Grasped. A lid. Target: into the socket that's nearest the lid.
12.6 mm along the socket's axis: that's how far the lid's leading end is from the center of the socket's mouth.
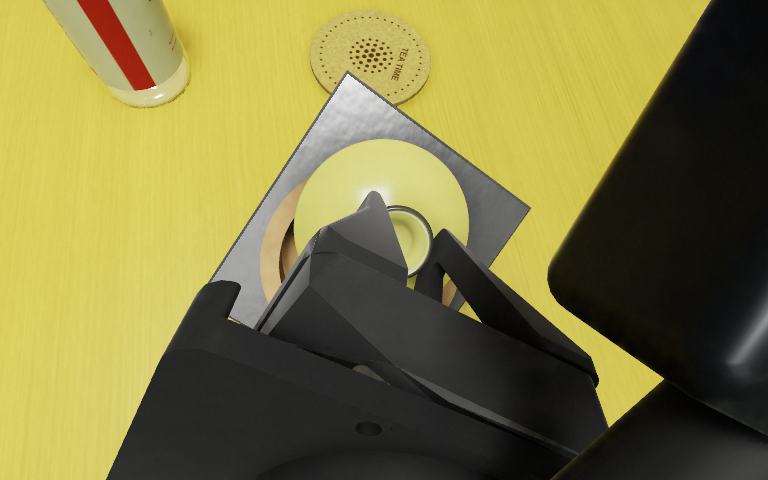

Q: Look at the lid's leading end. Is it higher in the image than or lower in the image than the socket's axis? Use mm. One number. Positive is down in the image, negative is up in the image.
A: -18.9

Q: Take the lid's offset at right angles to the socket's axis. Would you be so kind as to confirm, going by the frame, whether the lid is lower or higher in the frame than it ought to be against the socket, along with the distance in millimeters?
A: Higher, 18.9 mm

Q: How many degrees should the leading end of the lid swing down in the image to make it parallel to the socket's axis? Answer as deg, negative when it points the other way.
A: 0
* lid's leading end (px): (383, 229)
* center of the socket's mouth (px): (364, 265)
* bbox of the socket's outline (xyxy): [279, 181, 444, 343]
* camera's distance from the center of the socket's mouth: 21.0 cm
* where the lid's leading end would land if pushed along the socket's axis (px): (379, 224)
